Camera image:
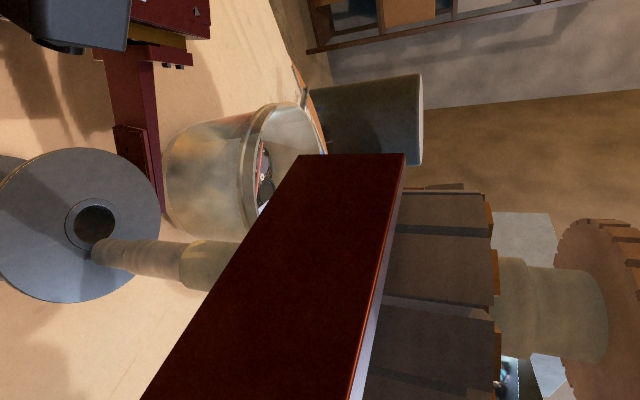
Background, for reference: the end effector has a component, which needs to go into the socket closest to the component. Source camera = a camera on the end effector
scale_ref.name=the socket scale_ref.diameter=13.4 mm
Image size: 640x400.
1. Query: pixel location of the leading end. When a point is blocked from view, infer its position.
[104, 251]
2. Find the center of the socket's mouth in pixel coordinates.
[95, 224]
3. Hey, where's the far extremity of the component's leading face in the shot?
[118, 252]
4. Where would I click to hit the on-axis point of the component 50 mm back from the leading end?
[211, 265]
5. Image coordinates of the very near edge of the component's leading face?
[89, 250]
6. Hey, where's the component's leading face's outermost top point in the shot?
[107, 237]
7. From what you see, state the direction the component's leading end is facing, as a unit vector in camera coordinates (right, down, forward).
[-0.92, -0.02, 0.38]
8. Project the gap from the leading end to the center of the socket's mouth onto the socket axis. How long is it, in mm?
2.9 mm
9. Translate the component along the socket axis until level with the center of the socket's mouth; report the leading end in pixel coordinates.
[99, 251]
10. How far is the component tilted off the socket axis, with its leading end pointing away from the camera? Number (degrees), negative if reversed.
1
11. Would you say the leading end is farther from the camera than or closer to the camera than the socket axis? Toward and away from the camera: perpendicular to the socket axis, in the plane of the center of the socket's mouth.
farther
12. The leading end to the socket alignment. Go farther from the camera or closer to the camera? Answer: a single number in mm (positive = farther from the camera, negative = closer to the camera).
-3.4
